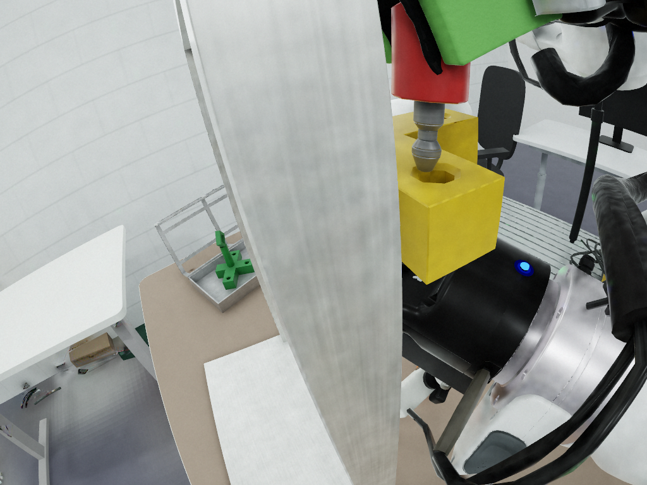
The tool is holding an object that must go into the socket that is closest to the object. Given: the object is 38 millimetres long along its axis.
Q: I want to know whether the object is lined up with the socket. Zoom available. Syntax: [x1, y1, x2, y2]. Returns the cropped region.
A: [360, 30, 530, 200]
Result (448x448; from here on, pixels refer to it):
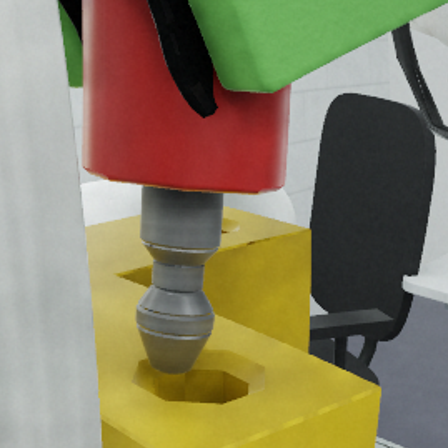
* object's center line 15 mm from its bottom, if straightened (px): [162, 206]
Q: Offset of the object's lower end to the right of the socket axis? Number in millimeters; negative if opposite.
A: -3
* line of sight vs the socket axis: 66°
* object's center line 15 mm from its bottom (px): [182, 203]
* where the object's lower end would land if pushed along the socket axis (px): [170, 377]
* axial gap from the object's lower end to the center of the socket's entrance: 1 mm
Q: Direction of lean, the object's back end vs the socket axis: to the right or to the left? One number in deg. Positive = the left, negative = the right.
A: -6
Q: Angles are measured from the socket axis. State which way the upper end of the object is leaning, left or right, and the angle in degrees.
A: Right, 6 degrees
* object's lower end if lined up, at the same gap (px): [199, 365]
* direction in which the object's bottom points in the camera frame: [0.03, 0.85, 0.52]
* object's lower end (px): [170, 369]
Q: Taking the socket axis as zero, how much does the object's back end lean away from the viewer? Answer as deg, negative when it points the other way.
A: 6
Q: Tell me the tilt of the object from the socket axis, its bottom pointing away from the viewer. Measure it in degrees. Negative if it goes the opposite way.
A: -6
